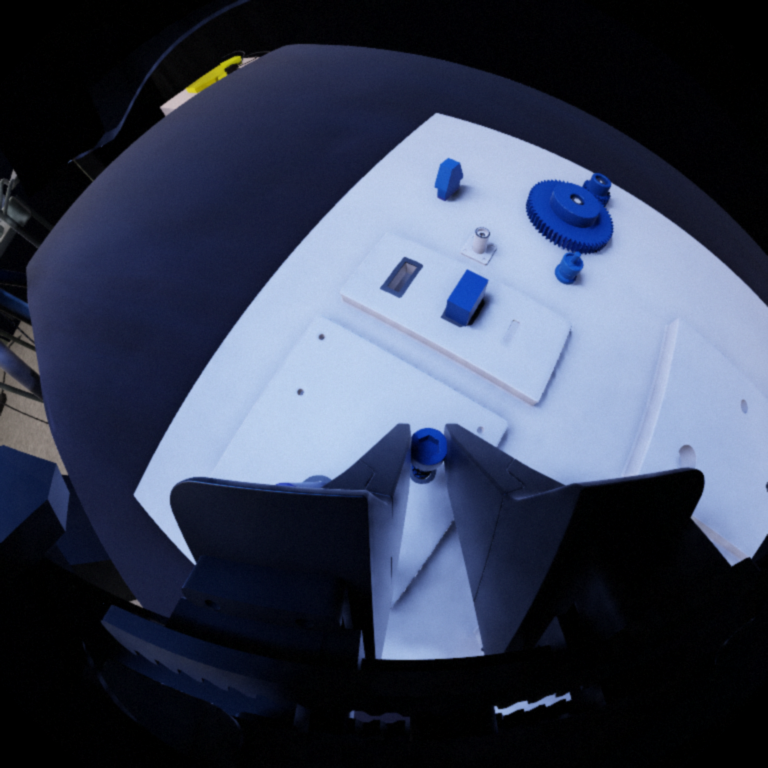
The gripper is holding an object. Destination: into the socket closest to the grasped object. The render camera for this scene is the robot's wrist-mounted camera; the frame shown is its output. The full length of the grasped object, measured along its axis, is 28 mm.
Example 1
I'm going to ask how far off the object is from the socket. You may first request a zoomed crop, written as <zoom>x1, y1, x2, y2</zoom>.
<zoom>390, 400, 490, 500</zoom>
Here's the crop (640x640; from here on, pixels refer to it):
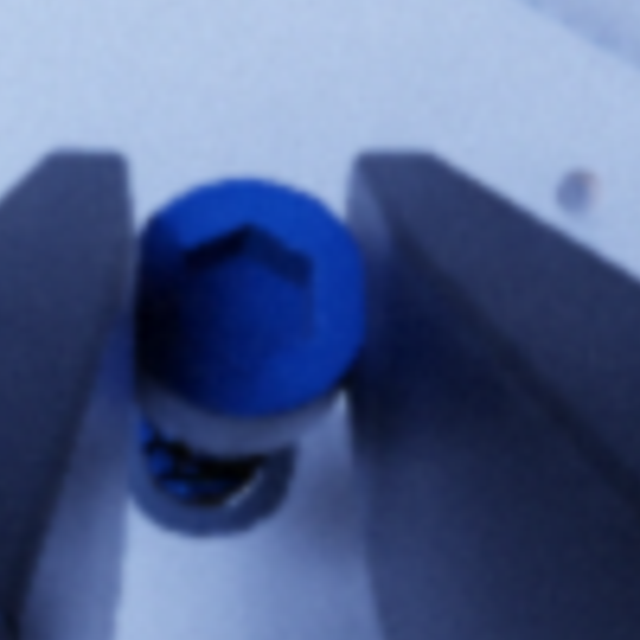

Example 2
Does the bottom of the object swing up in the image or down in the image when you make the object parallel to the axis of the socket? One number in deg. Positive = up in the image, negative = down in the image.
13

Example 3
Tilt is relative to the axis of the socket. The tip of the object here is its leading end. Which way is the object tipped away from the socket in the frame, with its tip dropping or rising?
dropping

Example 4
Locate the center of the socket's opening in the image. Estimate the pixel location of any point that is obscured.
(204, 445)

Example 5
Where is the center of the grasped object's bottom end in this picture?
(204, 438)

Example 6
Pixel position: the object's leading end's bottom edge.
(206, 502)

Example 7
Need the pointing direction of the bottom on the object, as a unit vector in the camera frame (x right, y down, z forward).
[0.03, 0.48, 0.88]

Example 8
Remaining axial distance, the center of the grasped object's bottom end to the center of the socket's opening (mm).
Can't tell exactly when looking along the axis: roughly 6 to 22 mm. A look from the side would settle it.

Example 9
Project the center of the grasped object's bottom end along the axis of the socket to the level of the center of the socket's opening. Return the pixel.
(202, 444)
